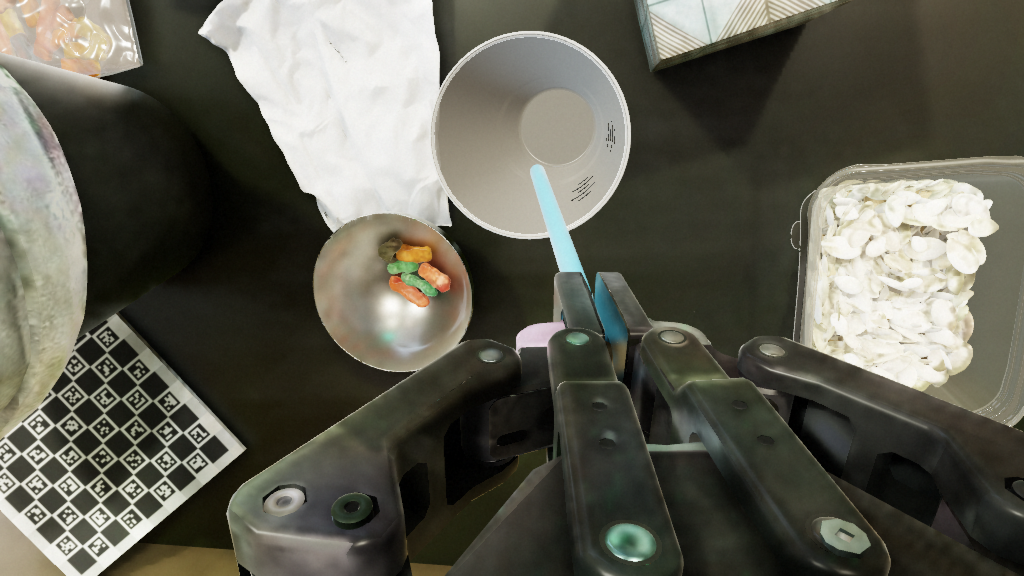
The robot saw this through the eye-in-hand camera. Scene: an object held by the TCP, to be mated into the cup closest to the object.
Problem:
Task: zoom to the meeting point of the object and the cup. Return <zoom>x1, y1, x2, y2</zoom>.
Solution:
<zoom>330, 0, 780, 450</zoom>
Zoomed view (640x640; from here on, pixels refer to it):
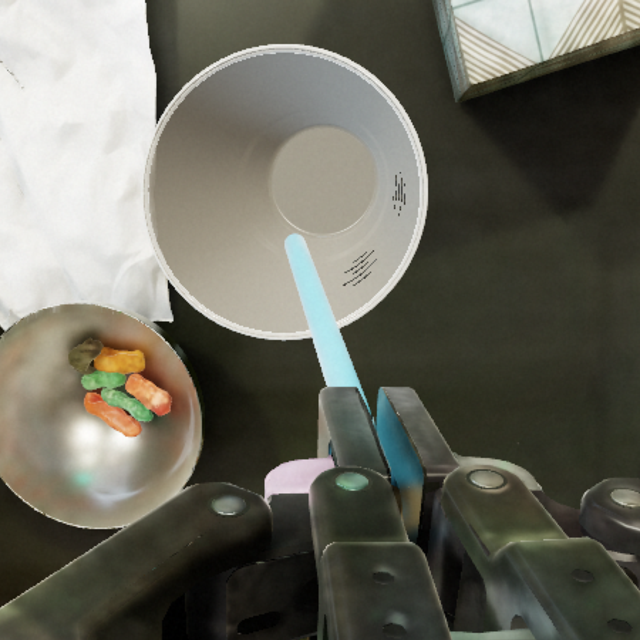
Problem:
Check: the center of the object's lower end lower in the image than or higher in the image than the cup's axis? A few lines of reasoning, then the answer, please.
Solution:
Leading end at (294, 243), cup at (280, 198)
Gap along the axis ≈ 3.4 mm
Pushed straight in, it lands at (295, 242)
Its miss has a component of 43.5 px toward the bottom of the picture
Scale that way ≈ 3.01 px/mm
Offset = 43.5 / 3.01 = 14.5 mm
So: Lower
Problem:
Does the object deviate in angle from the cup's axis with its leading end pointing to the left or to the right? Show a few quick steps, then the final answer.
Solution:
Leading end at (294, 243)
50 mm back along its center line: (311, 291)
If it were straight, that would be at (273, 259)
The difference has a component of 36.9 px to the right
At about 3.49 px/mm, that's 36.9 / 3.49 = 10.6 mm
Its rear end leans asin(10.6 / 50) = 12° that way, so its leading end points to the left
So: Left
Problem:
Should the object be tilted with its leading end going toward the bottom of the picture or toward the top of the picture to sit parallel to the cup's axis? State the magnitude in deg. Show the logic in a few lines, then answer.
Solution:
Leading end at (294, 243)
50 mm back along its center line: (311, 291)
If it were straight, that would be at (273, 259)
The difference has a component of 32.2 px toward the bottom of the picture
At about 3.52 px/mm, that's 32.2 / 3.52 = 9.1 mm
Its rear end leans asin(9.1 / 50) = 10° that way, so its leading end points toward the top of the picture
So: Down, 10 deg
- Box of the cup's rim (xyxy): [146, 51, 420, 334]
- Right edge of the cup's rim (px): (420, 199)
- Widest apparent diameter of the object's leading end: 21 px
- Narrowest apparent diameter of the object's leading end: 20 px
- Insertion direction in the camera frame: [0.16, -0.27, 0.95]
